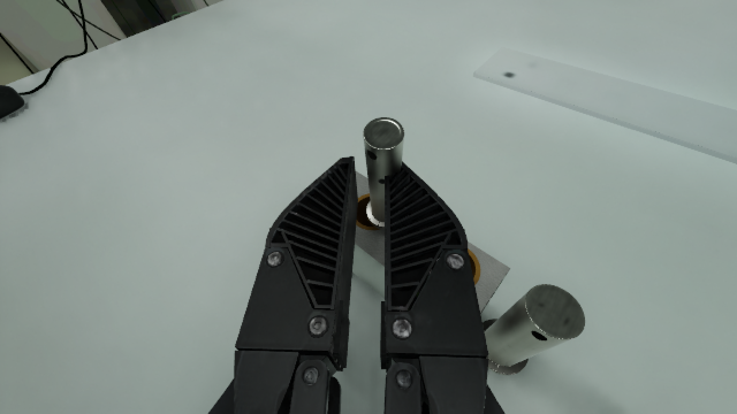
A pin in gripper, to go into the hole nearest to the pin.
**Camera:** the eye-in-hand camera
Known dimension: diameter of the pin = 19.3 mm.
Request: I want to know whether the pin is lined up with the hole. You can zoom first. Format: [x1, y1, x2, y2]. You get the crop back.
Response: [280, 100, 500, 320]
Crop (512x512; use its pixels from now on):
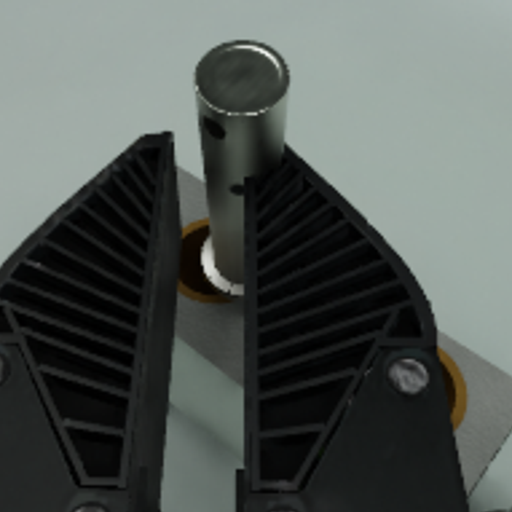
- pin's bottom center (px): (243, 261)
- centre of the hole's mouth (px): (216, 258)
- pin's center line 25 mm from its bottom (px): (243, 209)
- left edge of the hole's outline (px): (172, 260)
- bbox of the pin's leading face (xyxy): [201, 223, 286, 302]
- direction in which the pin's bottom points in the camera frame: [0.06, 0.42, 0.90]
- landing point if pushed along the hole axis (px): (244, 271)
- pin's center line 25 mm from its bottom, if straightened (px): (242, 187)
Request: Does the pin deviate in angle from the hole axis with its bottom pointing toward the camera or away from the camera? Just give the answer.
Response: away
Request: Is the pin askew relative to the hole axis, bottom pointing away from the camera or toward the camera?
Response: away
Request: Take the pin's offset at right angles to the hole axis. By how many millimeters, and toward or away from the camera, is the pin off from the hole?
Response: 4 mm toward the camera.
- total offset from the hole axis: 7 mm
